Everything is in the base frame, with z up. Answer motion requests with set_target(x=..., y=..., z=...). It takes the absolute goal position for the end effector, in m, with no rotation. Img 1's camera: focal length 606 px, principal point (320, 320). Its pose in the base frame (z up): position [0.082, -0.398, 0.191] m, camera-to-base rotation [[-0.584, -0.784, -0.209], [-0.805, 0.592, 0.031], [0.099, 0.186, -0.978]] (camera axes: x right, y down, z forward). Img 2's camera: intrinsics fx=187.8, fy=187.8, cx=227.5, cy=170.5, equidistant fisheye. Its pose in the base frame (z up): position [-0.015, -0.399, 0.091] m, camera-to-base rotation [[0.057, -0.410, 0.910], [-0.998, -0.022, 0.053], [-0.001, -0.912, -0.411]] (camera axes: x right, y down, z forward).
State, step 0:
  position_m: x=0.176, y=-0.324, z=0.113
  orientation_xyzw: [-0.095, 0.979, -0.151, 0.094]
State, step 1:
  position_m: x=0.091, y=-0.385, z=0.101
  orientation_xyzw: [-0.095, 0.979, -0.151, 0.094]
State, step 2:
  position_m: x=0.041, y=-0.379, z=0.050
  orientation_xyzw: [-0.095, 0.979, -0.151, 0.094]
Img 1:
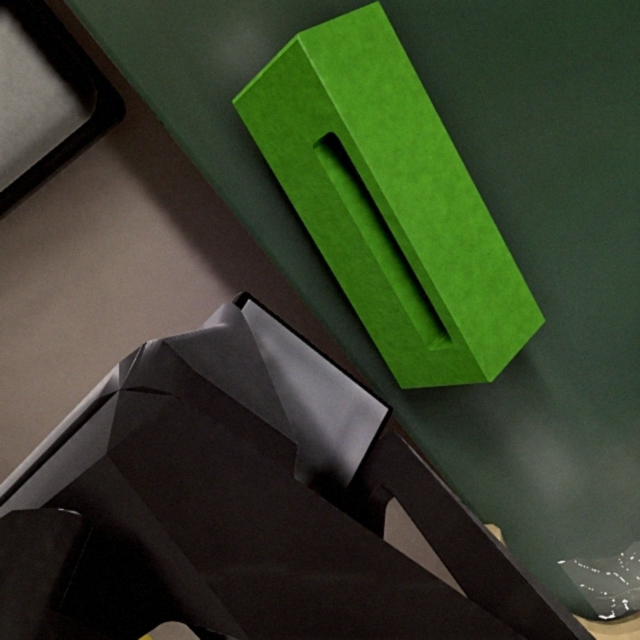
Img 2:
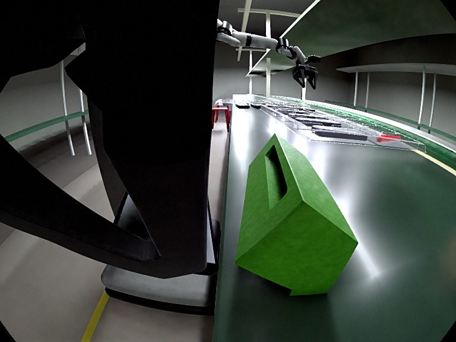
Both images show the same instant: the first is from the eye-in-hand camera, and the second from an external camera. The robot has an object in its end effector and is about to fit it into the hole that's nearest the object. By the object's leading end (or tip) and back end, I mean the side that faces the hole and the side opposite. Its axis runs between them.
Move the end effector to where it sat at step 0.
set_target(x=0.176, y=-0.324, z=0.113)
